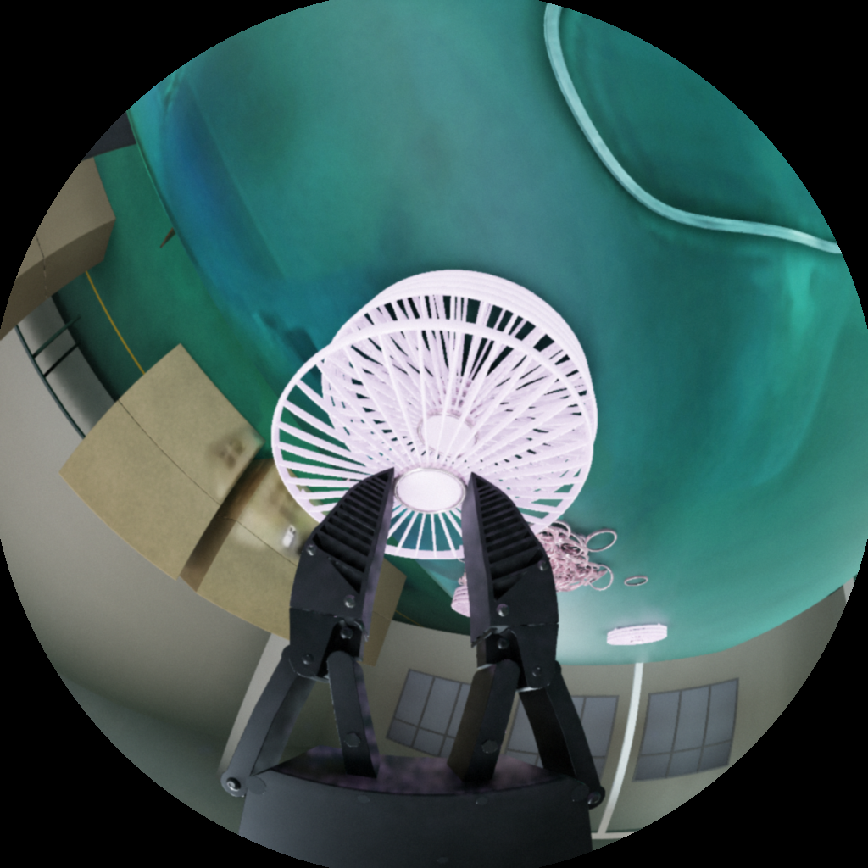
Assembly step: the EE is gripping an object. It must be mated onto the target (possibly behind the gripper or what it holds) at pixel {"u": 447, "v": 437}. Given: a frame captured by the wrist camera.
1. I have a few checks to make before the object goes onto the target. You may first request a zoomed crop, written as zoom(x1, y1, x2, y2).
zoom(200, 150, 650, 600)
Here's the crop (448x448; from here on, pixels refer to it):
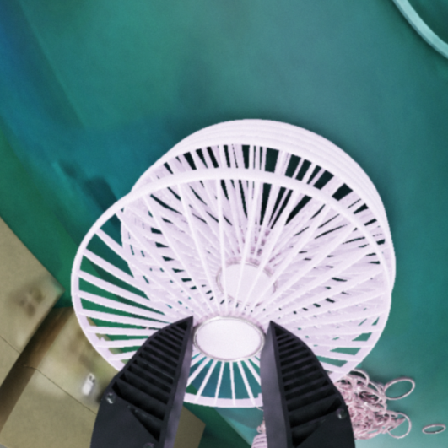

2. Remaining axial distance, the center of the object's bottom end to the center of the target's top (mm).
20.8 mm

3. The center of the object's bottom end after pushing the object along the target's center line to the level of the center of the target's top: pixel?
(241, 287)

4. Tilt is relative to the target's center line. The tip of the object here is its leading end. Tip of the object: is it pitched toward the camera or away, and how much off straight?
Away, 8°

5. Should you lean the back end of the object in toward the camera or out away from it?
away

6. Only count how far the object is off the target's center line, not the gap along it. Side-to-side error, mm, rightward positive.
-1.9 mm

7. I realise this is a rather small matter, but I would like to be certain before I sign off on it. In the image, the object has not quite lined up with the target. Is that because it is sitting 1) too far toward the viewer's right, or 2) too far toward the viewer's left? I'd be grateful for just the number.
2

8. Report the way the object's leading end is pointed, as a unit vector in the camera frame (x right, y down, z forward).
[0.03, -0.65, 0.76]

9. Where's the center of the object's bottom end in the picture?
(229, 320)

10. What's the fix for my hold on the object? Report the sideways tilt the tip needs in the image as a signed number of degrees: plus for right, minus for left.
12°

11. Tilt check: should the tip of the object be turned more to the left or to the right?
right

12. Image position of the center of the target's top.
(245, 285)

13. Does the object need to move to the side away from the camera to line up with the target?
No

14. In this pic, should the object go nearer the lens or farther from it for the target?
Nearer

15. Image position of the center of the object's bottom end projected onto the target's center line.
(234, 319)

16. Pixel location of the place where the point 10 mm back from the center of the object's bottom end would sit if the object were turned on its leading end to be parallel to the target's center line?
(223, 338)
